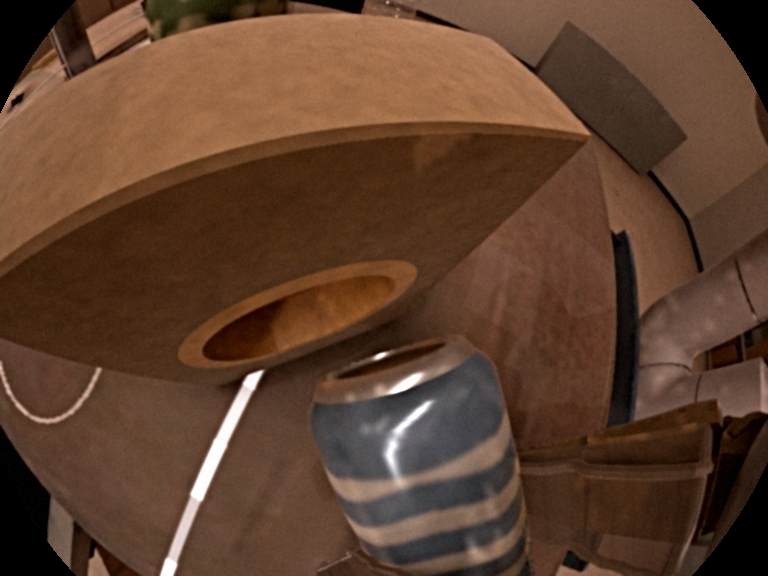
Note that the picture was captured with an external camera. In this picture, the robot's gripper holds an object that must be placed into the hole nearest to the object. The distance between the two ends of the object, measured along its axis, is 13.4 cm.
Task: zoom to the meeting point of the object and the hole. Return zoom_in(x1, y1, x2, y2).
zoom_in(90, 106, 560, 576)
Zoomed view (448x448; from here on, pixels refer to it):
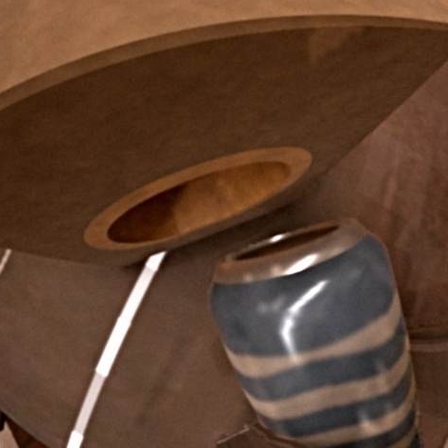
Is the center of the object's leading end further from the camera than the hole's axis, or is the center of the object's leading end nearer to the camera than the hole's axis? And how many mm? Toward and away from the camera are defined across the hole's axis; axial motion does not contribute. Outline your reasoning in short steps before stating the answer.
Leading end at (285, 240), hole at (202, 209)
Gap along the axis ≈ 16.6 mm
Pushed straight in, it lands at (262, 188)
Its miss has a component of 2.9 px further from the camera
Scale that way ≈ 0.76 px/mm
Offset = 2.9 / 0.76 = 3.8 mm
So: further, 3.8 mm
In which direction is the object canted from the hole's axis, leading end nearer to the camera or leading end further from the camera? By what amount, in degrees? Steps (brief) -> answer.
Leading end at (285, 240)
50 mm back along its center line: (331, 379)
If it were straight, that would be at (352, 381)
The difference has a component of 9.9 px further from the camera
At about 1.5 px/mm, that's 9.9 / 1.5 = 6.6 mm
Its back end leans asin(6.6 / 50) = 8° that way, so its leading end points nearer to the camera
So: nearer, 8°
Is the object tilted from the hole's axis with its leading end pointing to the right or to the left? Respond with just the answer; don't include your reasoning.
right
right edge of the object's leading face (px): (351, 216)
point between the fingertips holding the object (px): (324, 403)
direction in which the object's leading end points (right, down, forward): [-0.30, -0.95, 0.12]
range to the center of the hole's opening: 7.8 cm
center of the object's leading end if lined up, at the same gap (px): (225, 265)
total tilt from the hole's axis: 10°
